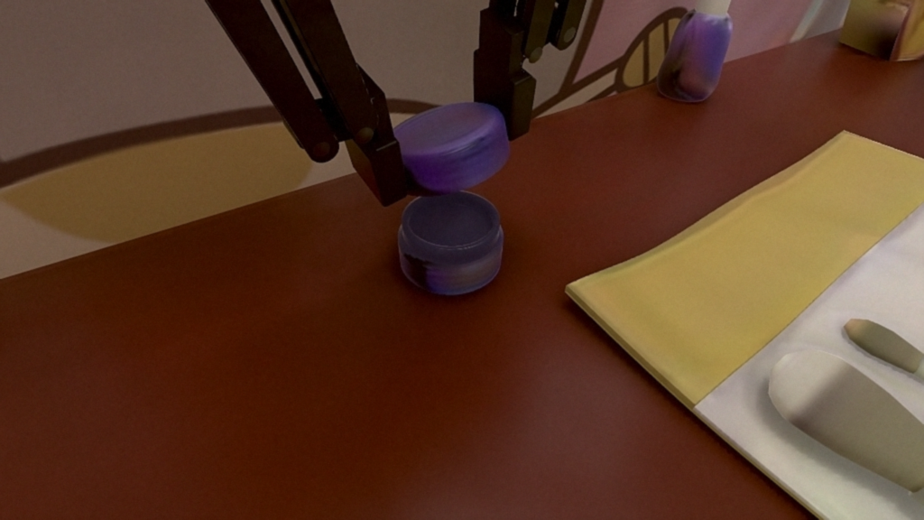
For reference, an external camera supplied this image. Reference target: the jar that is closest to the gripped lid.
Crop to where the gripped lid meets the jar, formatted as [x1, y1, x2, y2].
[360, 90, 540, 270]
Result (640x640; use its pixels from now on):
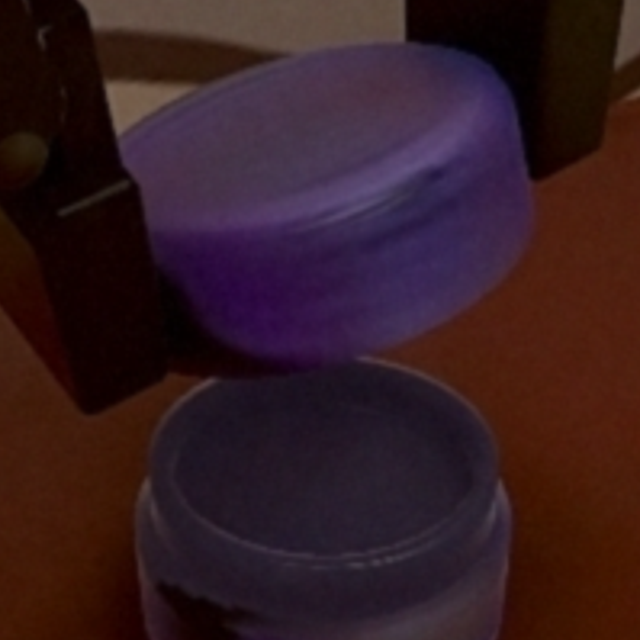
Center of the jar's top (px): [324, 453]
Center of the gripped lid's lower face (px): [319, 257]
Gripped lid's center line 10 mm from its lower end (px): [286, 142]
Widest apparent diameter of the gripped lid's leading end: 436 px
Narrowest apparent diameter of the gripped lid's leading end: 195 px
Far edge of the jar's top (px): [324, 353]
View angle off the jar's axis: 53 degrees
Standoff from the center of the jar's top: 0.020 m
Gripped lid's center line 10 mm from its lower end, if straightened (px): [319, 142]
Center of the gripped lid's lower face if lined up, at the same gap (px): [324, 257]
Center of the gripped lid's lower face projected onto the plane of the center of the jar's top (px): [319, 453]

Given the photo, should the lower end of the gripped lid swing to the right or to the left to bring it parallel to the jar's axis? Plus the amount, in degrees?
Left, 15 degrees

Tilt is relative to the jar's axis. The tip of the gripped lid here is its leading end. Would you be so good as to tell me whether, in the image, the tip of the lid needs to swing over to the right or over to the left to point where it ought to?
It needs to swing 15° over to the left.

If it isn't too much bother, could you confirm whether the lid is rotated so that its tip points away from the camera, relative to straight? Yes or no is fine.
No

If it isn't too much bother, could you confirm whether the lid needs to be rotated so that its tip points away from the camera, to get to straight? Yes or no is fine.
Yes
